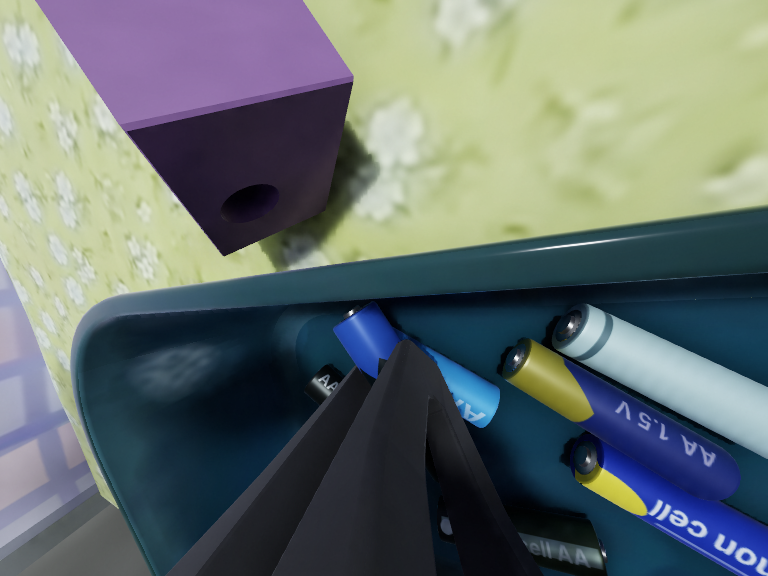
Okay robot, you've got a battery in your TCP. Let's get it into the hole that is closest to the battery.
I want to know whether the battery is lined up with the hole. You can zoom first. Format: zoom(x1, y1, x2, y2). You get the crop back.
zoom(140, 130, 430, 420)
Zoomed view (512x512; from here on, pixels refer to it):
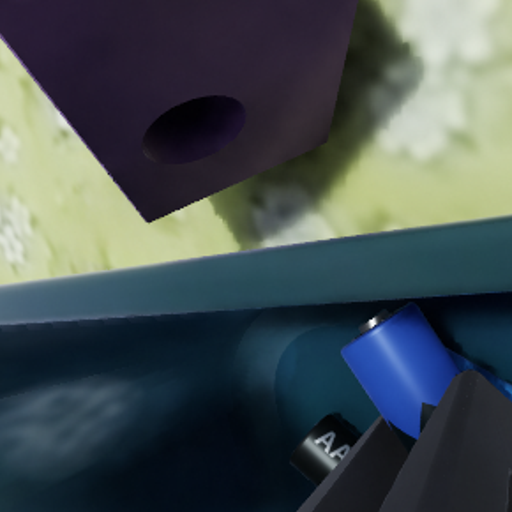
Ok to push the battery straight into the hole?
No. Move the battery 6.0 mm left and 4.8 mm towards the camera. Then slide it straight in.
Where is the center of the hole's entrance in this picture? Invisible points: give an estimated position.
(197, 132)
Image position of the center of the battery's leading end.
(371, 317)
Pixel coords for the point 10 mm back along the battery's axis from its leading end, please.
(407, 370)
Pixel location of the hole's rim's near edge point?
(176, 105)
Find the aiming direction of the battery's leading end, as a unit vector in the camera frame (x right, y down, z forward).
[-0.56, -0.83, 0.01]
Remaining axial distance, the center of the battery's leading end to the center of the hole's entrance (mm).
35.8 mm
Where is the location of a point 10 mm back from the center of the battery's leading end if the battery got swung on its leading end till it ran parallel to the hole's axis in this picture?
(407, 370)
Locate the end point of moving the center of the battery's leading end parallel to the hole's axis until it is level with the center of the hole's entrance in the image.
(243, 127)
